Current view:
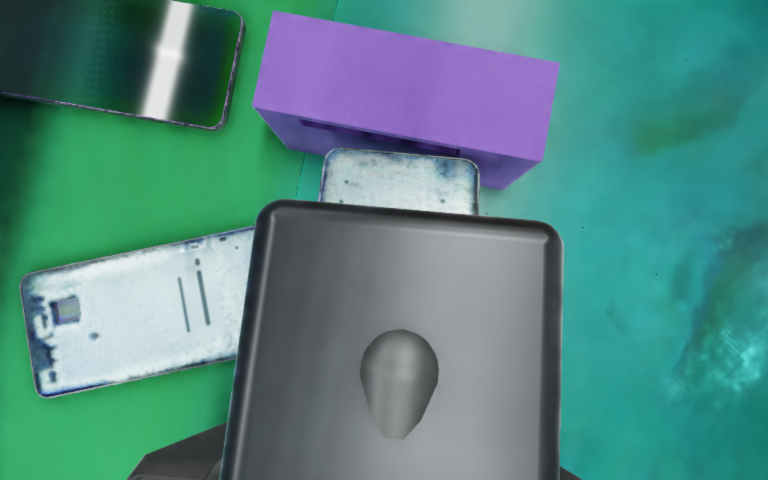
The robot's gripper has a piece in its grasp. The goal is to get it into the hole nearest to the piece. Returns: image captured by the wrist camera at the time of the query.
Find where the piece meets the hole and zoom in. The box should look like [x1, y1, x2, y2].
[240, 20, 590, 370]
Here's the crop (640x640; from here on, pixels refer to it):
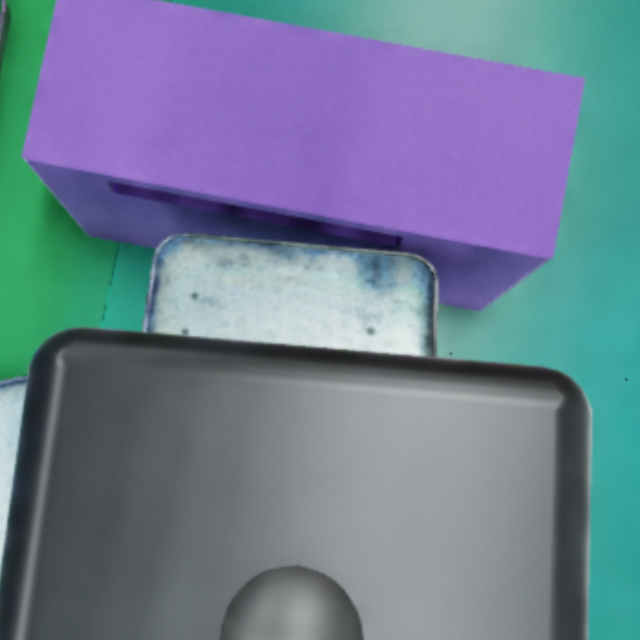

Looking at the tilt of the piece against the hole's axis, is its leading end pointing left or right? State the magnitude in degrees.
5° left

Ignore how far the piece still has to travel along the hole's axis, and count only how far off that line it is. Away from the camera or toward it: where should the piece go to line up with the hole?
Toward it

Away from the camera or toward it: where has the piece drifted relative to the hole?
Away from it

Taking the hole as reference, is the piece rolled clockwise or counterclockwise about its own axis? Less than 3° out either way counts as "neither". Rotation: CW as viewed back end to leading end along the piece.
neither

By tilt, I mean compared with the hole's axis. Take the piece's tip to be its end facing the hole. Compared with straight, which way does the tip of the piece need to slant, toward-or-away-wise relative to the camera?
Toward the camera

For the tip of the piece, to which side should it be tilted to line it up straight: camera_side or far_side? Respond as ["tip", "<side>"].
["tip", "camera_side"]
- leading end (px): (297, 248)
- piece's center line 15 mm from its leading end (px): (293, 297)
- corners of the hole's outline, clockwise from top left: (106, 180), (403, 237), (398, 247), (113, 192)
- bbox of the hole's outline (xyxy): [106, 180, 403, 247]
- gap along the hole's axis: 5.3 mm
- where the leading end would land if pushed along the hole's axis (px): (301, 230)
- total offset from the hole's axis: 14.4 mm
